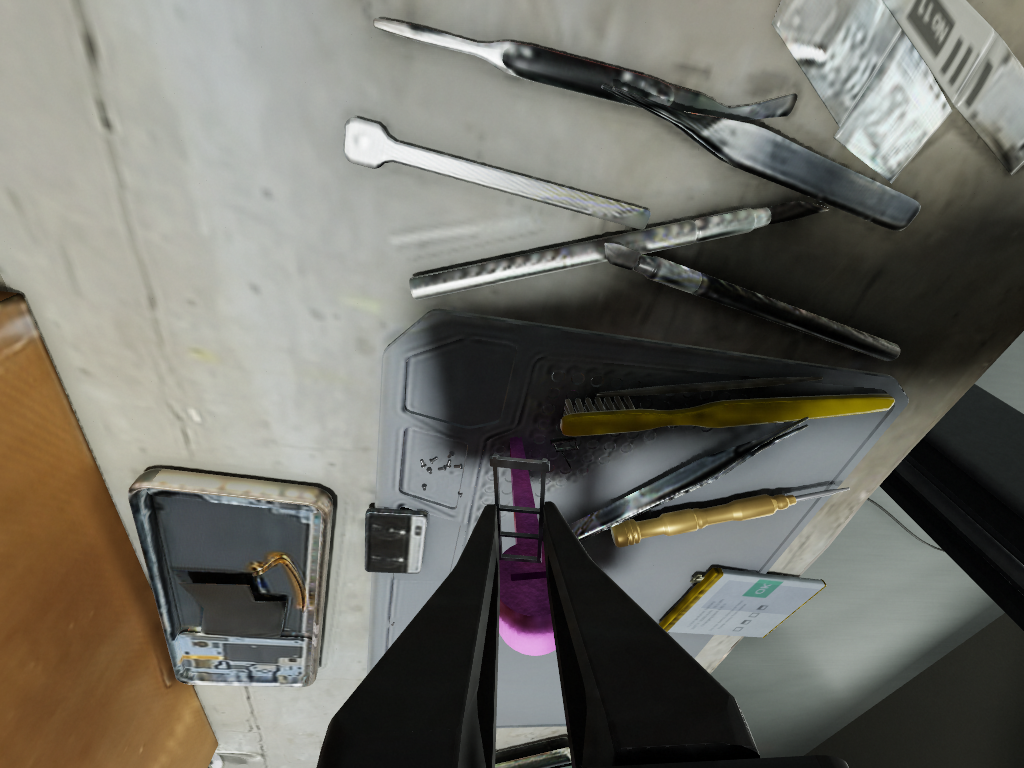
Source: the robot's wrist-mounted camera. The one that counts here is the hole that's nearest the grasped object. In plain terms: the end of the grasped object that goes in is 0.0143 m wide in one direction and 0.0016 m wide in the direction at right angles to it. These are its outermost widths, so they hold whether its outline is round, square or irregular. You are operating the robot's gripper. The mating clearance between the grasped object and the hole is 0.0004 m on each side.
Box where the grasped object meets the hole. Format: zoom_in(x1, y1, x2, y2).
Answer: zoom_in(440, 420, 610, 590)
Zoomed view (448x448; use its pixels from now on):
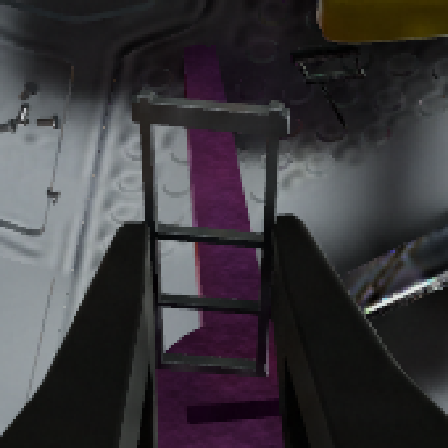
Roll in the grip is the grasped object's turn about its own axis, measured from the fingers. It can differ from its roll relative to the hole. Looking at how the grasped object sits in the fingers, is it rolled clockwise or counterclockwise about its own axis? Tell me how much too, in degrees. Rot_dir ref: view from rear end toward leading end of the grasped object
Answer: 11.1 deg clockwise
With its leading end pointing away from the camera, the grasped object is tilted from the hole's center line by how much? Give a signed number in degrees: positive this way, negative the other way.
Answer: -5.0
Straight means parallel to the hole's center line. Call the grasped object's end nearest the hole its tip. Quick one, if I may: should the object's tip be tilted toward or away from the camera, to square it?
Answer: Away
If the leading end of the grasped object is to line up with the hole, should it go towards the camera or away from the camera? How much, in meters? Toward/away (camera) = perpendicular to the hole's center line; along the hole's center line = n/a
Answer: 0.0034 m towards
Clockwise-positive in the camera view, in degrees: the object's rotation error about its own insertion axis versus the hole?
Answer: 14.1°
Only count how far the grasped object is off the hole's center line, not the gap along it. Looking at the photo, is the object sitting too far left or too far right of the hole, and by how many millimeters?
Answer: Too far left, 4.7 mm
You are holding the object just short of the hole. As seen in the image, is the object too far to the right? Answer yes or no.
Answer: No
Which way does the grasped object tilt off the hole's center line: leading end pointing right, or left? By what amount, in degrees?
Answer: 0.3 deg left
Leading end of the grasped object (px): (209, 371)
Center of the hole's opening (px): (248, 410)
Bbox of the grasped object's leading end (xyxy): [151, 359, 268, 384]
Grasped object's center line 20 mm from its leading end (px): (208, 253)
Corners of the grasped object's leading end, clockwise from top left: (153, 359), (268, 373), (266, 384), (151, 369)
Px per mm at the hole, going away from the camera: 7.6
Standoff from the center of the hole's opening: 0.0026 m
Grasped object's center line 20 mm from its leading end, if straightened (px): (207, 265)
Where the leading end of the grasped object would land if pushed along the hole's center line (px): (209, 384)
